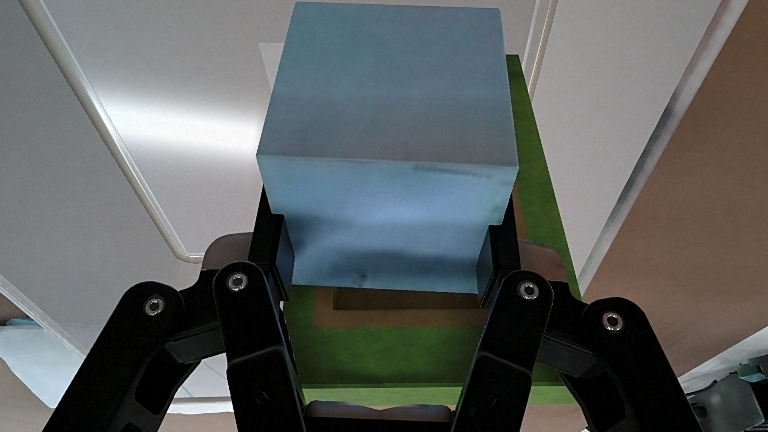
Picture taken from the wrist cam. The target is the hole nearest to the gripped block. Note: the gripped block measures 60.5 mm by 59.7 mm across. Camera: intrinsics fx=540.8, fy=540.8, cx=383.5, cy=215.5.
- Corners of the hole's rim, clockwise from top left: [339, 165], [497, 164], [523, 308], [332, 310]
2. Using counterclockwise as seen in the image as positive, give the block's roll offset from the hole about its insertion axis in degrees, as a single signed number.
-4
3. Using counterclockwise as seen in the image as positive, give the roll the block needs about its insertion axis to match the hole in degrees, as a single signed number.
4
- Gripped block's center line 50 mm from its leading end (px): [391, 104]
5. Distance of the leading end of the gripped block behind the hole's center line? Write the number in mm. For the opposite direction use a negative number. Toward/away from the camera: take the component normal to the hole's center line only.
+2.5
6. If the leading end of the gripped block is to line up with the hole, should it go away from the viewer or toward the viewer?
Toward
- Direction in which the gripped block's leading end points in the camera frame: [0.00, 0.58, 0.81]
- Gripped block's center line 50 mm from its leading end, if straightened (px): [392, 101]
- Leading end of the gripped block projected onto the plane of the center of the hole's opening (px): [389, 222]
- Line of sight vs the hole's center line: 36°
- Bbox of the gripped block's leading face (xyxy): [291, 145, 480, 294]
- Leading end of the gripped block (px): [389, 212]
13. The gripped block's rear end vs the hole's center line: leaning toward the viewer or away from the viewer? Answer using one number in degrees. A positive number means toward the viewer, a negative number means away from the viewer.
+1
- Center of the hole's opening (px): [422, 230]
